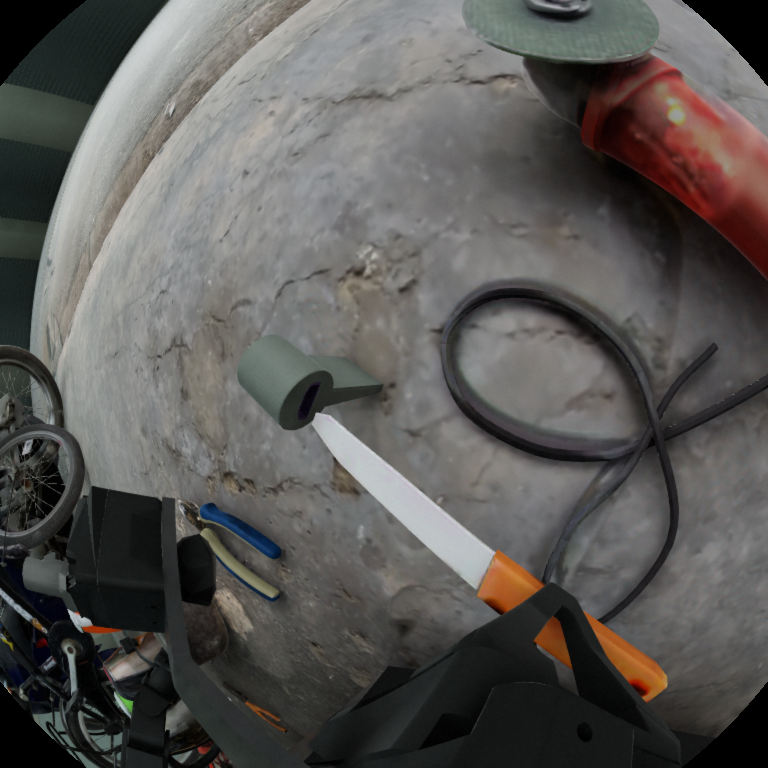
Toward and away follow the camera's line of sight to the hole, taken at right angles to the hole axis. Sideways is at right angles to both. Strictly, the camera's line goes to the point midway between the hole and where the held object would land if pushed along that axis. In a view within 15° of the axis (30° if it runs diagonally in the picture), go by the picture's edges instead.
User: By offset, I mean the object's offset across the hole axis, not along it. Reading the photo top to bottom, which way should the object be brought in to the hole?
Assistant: Toward the top

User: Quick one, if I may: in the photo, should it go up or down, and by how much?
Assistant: Up, 3.9 mm

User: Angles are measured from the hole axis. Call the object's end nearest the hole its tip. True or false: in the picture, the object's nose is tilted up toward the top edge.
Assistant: True

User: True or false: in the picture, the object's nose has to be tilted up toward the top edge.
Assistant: False

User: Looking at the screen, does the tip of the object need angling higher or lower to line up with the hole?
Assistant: Lower

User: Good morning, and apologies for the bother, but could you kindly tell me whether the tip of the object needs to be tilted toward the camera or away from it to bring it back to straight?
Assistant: Toward
